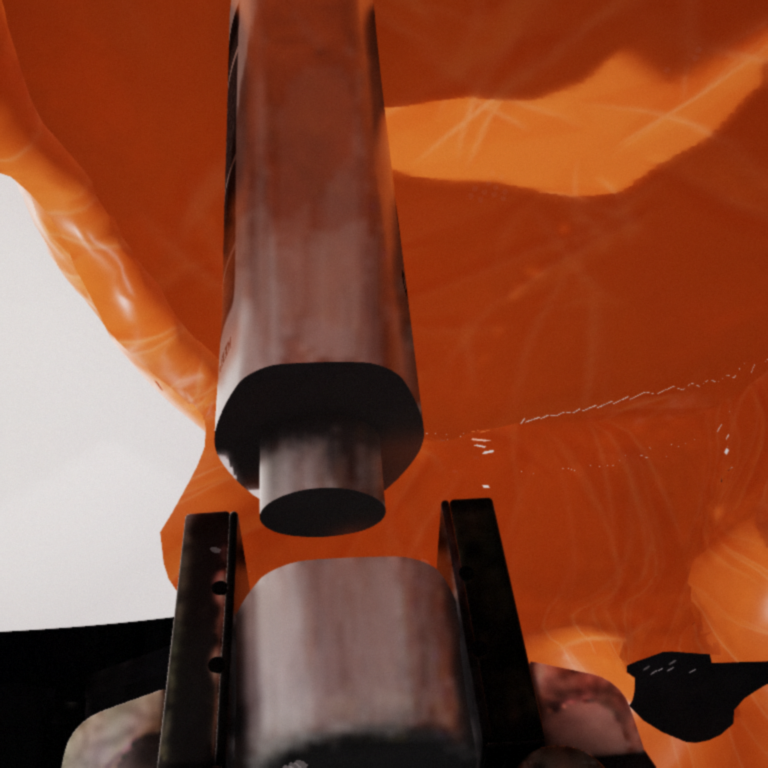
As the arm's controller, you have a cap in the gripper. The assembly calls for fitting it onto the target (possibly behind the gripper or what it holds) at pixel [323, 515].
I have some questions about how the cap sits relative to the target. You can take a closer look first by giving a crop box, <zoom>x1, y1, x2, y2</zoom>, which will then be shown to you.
<zoom>150, 298, 620, 768</zoom>
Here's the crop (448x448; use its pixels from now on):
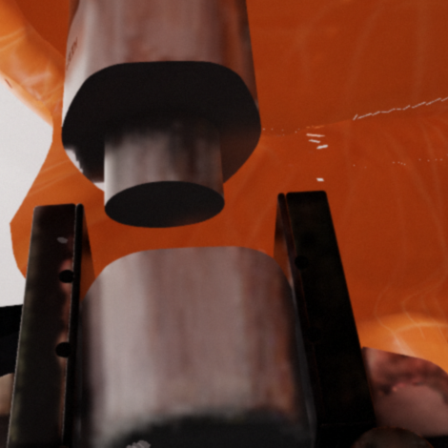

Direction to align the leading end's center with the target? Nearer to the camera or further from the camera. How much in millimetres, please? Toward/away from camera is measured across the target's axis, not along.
Nearer, 3 mm

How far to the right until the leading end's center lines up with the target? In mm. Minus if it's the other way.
-2

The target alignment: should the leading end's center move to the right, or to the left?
Left

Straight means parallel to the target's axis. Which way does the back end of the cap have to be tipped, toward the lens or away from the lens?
Away from the lens

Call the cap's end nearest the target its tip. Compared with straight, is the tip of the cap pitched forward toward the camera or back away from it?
The tip is pitched back away from the camera.
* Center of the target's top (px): (165, 207)
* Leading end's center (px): (186, 319)
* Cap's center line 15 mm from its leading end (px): (193, 427)
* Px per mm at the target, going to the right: 6.6
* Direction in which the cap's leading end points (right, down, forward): [-0.08, -0.79, 0.61]
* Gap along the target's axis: 16 mm
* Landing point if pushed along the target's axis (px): (181, 213)
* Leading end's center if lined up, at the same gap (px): (169, 315)
